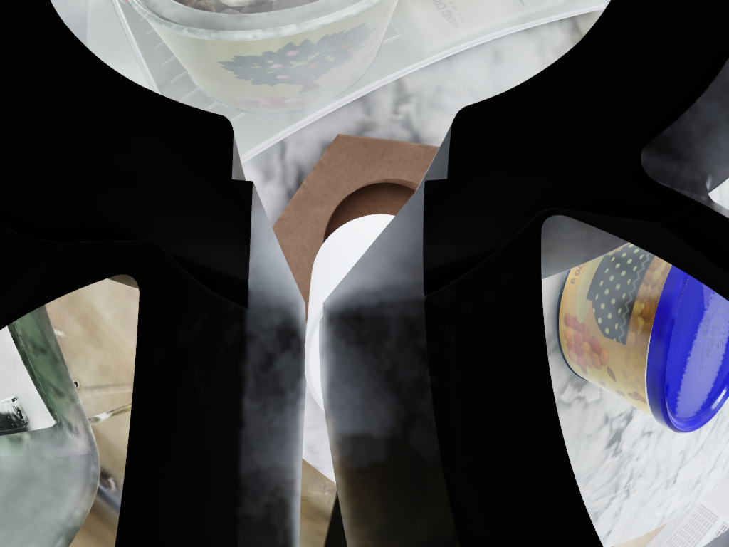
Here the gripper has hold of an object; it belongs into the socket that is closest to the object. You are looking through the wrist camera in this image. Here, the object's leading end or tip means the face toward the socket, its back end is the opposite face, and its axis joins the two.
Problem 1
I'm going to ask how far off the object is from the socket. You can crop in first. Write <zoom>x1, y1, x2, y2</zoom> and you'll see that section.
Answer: <zoom>210, 140, 520, 450</zoom>
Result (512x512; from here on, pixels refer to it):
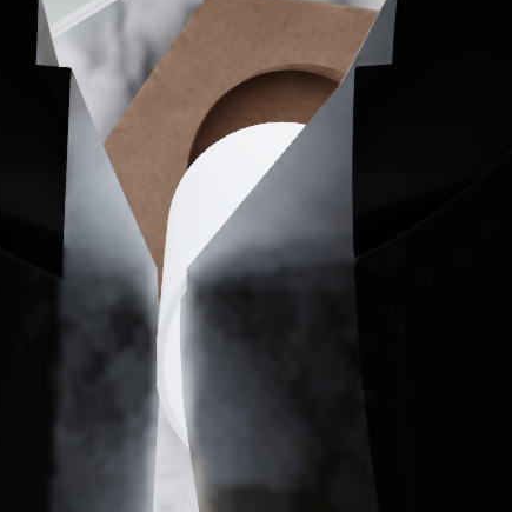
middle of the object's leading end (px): (276, 226)
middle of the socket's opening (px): (302, 179)
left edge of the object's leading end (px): (167, 228)
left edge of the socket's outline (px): (184, 180)
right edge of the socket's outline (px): (410, 179)
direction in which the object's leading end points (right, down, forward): [-0.12, -0.37, 0.92]
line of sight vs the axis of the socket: 13 degrees
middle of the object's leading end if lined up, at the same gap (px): (309, 181)
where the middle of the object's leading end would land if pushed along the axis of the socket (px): (271, 222)

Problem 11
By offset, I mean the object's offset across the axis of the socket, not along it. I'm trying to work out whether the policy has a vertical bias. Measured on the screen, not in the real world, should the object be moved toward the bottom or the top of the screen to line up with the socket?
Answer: Top

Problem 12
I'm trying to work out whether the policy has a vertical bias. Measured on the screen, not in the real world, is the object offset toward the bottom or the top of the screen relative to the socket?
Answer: Bottom

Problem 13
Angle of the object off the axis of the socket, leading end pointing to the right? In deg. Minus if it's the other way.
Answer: 0

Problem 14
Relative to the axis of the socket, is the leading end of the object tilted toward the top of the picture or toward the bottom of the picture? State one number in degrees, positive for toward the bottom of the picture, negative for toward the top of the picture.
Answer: -15

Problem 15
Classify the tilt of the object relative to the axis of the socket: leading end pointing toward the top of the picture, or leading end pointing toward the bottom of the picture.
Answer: up

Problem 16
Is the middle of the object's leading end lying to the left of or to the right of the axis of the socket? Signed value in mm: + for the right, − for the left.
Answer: -6.7
